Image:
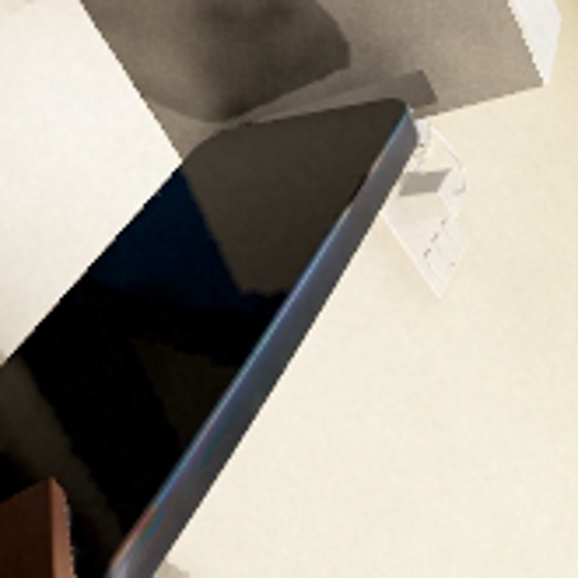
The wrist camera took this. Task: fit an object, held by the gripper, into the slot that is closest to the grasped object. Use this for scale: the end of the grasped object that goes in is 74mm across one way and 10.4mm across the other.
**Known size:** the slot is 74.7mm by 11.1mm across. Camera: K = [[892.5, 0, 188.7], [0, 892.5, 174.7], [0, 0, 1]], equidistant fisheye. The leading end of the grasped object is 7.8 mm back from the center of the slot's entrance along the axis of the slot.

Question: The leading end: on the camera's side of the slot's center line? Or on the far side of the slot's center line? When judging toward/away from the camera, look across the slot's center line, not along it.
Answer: Camera's side
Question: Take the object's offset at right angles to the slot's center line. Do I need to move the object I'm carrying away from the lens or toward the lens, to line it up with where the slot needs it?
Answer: I need to move it away from the lens.
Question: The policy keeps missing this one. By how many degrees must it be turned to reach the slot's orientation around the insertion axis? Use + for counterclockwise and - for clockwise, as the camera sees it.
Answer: 3°
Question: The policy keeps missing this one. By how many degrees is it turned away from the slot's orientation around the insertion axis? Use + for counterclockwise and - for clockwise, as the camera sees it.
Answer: -3°
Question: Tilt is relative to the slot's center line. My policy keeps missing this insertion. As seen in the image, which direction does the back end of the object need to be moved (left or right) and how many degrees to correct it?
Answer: Right, 4 degrees
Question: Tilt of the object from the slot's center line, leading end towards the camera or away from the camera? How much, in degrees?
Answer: Towards, 3°
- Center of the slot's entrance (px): [319, 118]
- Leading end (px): [312, 127]
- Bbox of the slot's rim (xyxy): [213, 69, 439, 160]
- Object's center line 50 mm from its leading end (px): [232, 234]
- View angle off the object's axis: 42°
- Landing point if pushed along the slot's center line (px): [320, 112]
